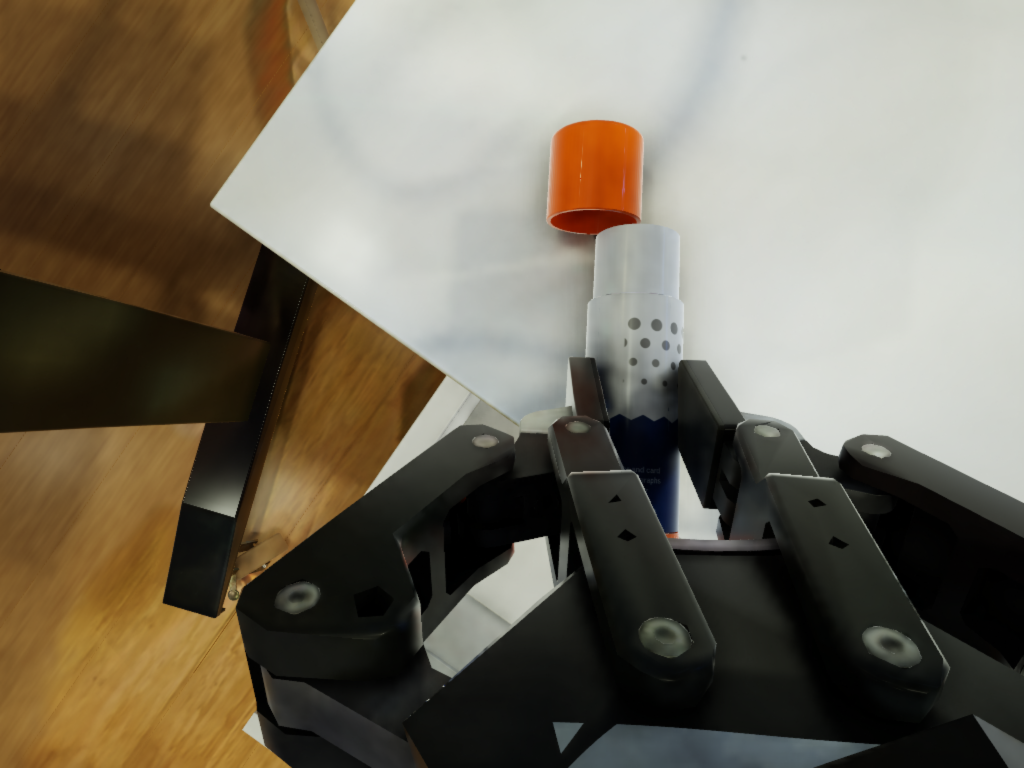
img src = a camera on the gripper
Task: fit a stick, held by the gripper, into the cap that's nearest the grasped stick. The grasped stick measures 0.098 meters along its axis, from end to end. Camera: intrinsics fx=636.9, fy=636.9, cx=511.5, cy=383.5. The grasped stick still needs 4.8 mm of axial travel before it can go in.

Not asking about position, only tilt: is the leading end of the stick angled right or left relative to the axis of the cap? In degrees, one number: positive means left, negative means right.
0
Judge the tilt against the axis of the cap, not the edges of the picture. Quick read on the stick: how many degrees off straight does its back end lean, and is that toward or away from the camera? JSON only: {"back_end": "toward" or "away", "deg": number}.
{"back_end": "toward", "deg": 6}
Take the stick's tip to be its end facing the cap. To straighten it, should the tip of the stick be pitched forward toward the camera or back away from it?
The tip should be pitched forward toward the camera.
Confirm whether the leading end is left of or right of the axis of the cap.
right
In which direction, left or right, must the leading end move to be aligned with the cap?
left
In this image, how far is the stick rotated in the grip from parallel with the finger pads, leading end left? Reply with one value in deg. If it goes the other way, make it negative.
-1
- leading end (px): (637, 239)
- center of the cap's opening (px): (593, 222)
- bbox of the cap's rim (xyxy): [550, 209, 636, 233]
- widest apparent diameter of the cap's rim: 86 px
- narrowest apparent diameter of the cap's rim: 24 px
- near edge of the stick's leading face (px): (639, 223)
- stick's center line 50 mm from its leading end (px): (631, 414)
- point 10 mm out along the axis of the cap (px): (591, 257)
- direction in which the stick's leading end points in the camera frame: [0.06, -0.99, 0.13]
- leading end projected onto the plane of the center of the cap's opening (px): (638, 222)
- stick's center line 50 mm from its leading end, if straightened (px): (629, 414)
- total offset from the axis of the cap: 1.28 cm
